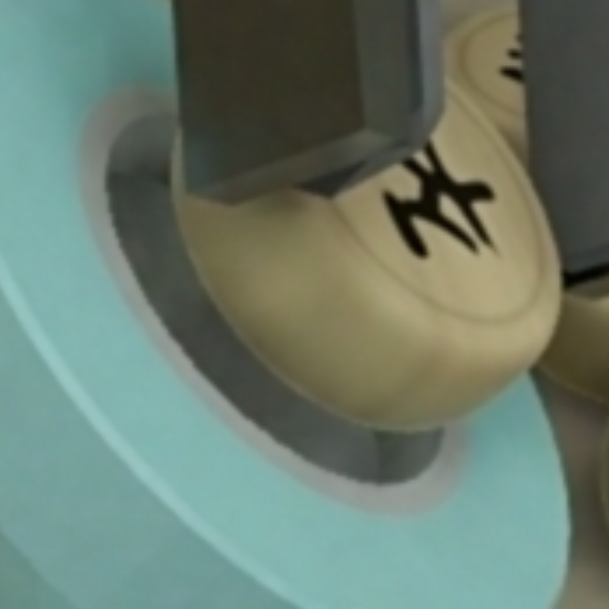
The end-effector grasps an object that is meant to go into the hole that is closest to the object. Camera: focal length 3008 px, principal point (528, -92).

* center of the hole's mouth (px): (280, 293)
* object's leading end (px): (313, 268)
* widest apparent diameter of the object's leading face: 399 px
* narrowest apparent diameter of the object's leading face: 216 px
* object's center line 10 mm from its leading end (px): (412, 187)
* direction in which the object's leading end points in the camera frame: [-0.69, 0.59, 0.42]
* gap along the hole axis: 1 mm
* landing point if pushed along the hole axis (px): (298, 281)
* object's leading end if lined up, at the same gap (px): (295, 280)
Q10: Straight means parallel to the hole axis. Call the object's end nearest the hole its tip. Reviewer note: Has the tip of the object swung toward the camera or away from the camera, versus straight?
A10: The tip has swung 7° away from the camera.
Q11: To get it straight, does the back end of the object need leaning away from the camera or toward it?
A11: Away from the camera
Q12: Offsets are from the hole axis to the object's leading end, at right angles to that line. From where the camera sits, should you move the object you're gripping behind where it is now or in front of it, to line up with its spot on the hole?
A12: In front
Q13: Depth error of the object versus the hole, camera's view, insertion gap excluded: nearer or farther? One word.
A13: farther
